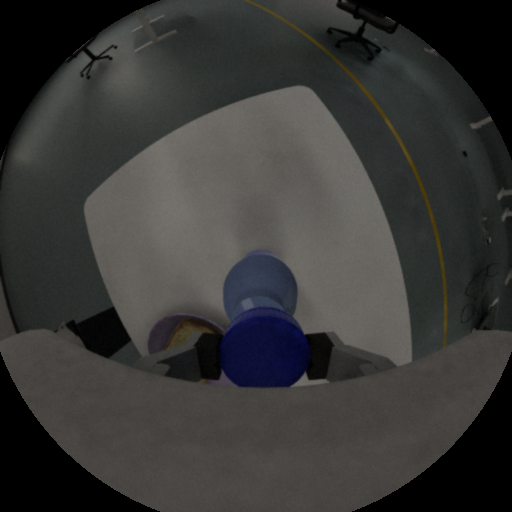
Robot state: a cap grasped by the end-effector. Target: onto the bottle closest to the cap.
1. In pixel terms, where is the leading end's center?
(264, 343)
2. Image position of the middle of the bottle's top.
(259, 322)
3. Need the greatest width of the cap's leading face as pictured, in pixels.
78
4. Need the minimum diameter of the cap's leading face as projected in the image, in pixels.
69
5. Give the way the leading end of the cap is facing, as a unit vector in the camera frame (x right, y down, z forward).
[0.04, 0.06, 1.00]
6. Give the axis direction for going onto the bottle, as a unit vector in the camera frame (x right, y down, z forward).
[0.02, -0.07, 1.00]
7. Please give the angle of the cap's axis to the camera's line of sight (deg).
23
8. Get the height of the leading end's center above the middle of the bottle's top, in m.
0.024
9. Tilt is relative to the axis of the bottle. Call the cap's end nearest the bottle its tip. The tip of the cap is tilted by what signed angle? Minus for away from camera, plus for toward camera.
-8°
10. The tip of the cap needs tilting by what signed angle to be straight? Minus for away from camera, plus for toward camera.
+8°
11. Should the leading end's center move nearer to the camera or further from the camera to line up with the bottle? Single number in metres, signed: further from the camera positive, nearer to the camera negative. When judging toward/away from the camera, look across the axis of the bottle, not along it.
-0.002
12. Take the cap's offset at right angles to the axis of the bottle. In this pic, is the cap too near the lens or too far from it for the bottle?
Too far
